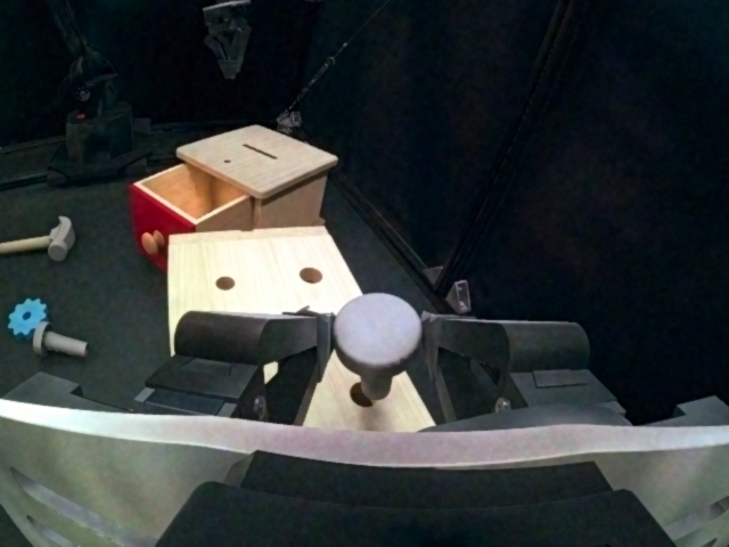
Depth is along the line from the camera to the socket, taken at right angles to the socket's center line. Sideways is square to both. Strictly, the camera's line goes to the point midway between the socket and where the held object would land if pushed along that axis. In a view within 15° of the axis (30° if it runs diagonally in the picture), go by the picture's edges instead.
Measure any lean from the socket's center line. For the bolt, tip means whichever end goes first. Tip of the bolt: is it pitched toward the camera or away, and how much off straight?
Away, 13°
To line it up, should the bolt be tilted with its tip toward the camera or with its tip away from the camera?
Tilt it 13° with its tip toward the camera.
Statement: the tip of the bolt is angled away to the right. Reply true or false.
true
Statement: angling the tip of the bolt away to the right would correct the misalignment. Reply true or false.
false
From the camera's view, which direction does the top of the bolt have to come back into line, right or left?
Right
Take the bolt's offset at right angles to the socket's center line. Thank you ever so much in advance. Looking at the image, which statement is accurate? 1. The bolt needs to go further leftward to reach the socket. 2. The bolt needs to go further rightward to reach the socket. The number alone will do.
1
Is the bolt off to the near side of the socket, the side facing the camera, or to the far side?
near
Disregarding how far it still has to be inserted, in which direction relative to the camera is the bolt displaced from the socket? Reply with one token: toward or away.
toward
